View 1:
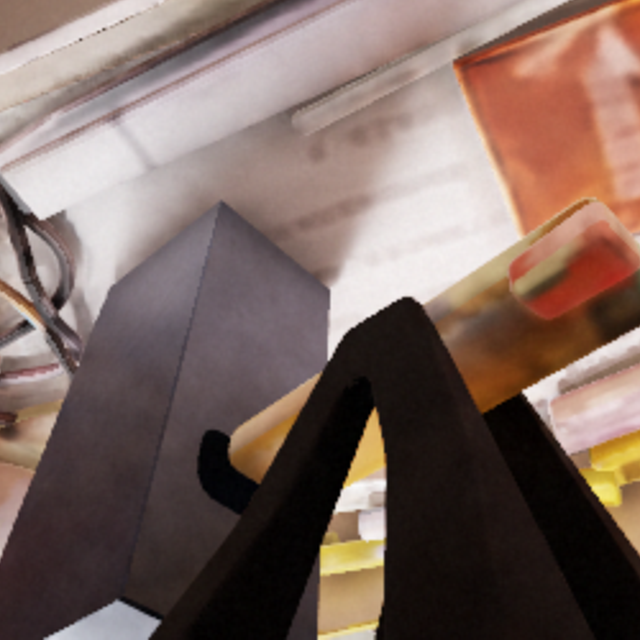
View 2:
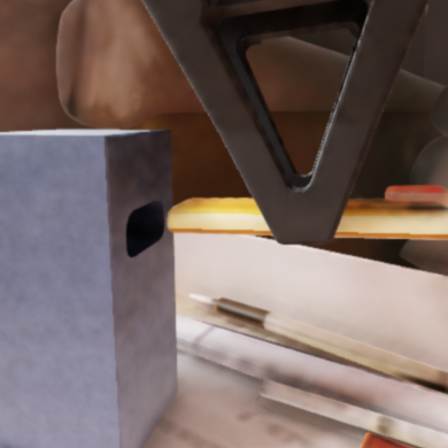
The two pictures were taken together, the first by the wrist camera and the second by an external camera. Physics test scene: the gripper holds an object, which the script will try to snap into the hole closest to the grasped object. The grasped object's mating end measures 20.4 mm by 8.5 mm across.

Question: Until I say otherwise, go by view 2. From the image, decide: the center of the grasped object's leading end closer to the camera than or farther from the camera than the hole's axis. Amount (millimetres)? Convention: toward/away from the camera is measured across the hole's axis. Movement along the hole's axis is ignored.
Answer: 2 mm farther
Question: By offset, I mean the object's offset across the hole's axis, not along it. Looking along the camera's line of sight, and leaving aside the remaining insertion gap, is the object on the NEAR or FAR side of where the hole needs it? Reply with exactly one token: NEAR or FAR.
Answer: FAR
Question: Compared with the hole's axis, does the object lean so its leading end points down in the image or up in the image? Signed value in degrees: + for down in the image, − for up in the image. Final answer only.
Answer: +3.3
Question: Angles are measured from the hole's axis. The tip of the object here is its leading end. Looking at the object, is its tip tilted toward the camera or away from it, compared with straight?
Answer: toward
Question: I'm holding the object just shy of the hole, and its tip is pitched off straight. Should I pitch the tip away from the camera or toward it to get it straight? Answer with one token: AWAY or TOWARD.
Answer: AWAY
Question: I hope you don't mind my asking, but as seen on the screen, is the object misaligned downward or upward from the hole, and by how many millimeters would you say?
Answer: Upward, 4 mm
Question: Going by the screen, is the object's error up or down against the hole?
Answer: The error is up on the screen.
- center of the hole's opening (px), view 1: (249, 484)
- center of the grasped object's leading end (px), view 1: (265, 474)
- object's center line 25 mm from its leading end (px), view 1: (364, 414)
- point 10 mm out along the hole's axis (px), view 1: (287, 462)
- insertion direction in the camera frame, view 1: [-0.75, 0.55, 0.36]
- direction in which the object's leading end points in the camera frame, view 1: [-0.71, 0.57, 0.42]
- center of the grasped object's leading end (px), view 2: (175, 214)
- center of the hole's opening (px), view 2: (146, 226)
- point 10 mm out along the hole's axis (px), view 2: (177, 228)
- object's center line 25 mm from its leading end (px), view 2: (255, 215)
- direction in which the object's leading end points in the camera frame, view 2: [-0.97, 0.01, 0.22]
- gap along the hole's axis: 8 mm
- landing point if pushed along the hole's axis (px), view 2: (151, 213)
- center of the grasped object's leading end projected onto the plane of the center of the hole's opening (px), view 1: (234, 492)
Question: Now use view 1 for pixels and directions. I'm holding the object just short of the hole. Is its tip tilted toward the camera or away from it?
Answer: Away from the camera.
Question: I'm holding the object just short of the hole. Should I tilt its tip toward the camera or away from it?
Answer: Toward the camera.
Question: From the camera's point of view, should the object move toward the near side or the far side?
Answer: Toward the far side.
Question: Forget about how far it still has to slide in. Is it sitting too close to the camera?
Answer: Yes
